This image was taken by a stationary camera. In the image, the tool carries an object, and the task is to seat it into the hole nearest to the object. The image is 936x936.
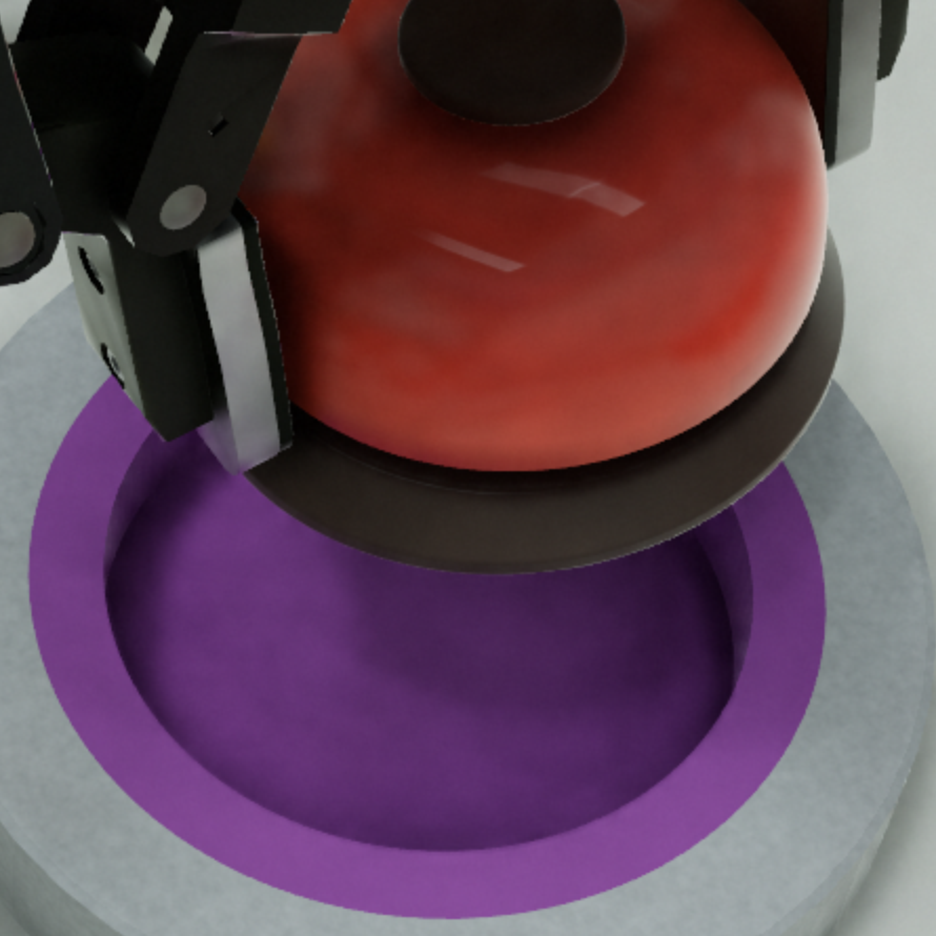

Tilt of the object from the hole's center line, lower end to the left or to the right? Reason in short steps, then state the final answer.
Lower end at [512, 316]
30 mm back along its center line: [508, 129]
If it were straight, that would be at [548, 133]
The difference has a component of 40.4 px to the left
At about 9.82 px/mm, that's 40.4 / 9.82 = 4.1 mm
Its tail end leans asin(4.1 / 30) = 8° that way, so its lower end points to the right
Answer: right
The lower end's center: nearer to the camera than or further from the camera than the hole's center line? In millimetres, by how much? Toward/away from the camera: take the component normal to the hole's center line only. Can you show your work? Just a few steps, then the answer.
Lower end at [512, 316], hole at [430, 572]
Gap along the axis ≈ 28.1 mm
Pushed straight in, it lands at [483, 469]
Its miss has a component of 110.5 px further from the camera
Scale that way ≈ 7.11 px/mm
Offset = 110.5 / 7.11 = 15.5 mm
Answer: 15.5 mm further
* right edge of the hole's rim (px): [753, 632]
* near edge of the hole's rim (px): [378, 850]
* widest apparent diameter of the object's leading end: 656 px
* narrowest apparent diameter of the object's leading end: 499 px
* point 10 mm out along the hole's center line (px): [440, 520]
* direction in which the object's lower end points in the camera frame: [0.04, 0.59, 0.81]
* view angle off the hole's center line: 35 deg
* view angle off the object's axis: 40 deg
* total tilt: 8 deg
